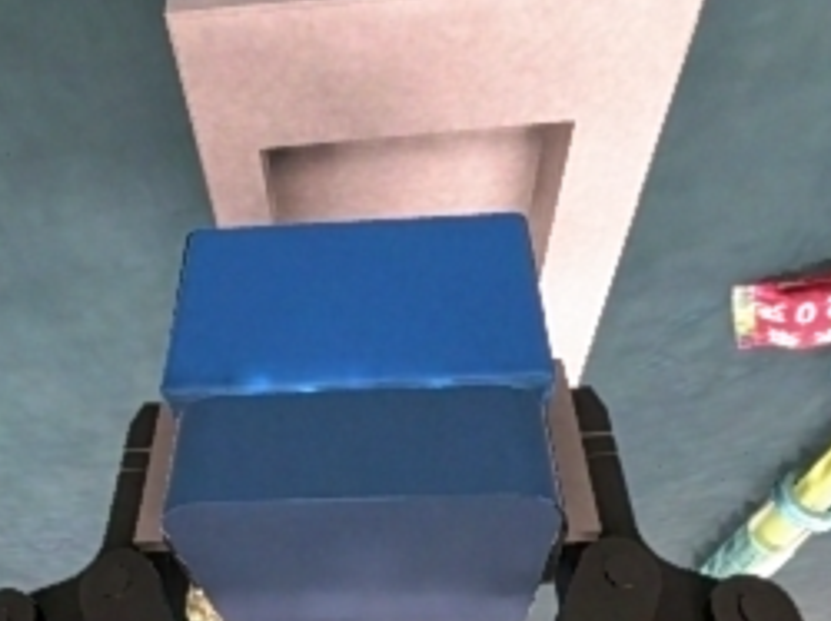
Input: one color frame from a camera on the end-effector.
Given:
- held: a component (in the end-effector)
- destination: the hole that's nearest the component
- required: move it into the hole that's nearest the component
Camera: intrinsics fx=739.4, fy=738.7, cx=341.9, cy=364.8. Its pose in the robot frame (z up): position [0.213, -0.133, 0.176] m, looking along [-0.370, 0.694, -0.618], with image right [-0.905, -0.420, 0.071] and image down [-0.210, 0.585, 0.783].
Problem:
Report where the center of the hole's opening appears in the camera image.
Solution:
(414, 251)
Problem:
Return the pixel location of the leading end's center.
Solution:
(363, 329)
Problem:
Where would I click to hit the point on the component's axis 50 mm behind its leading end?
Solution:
(366, 543)
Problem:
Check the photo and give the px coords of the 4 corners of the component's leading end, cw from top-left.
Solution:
(187, 229), (525, 210), (496, 404), (248, 413)
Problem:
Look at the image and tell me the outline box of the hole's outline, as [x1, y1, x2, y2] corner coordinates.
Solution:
[258, 120, 575, 349]
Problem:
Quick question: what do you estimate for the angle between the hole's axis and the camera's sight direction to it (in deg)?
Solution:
44 degrees
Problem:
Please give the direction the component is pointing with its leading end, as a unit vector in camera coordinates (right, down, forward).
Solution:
[0.01, -0.80, 0.61]
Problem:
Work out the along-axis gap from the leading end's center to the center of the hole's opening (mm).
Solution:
29.8 mm
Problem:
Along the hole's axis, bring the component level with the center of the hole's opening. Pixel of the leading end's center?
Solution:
(352, 237)
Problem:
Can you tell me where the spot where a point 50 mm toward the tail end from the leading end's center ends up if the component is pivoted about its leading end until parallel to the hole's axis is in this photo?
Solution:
(388, 540)
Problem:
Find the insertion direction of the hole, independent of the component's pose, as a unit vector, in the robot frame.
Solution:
[0.00, 0.00, -1.00]
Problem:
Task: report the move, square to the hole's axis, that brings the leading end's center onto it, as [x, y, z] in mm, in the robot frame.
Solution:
[-16.4, -1.3, 0.0]
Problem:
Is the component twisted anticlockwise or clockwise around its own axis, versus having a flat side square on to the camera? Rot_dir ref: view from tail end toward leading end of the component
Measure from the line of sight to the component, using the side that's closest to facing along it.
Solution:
Anticlockwise
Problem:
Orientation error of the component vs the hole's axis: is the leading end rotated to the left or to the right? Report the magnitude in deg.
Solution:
Right, 5 degrees
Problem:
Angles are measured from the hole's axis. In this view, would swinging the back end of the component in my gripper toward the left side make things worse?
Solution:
Yes
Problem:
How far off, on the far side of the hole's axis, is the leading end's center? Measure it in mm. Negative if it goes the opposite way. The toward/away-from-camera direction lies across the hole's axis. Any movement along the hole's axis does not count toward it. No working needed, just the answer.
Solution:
-8.1
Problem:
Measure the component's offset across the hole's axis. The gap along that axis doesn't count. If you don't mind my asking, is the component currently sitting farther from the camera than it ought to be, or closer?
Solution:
closer
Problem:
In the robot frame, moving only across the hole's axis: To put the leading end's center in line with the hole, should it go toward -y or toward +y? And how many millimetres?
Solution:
-y, 1.3 mm
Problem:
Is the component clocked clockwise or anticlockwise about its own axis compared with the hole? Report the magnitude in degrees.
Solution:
Anticlockwise, 1 degree
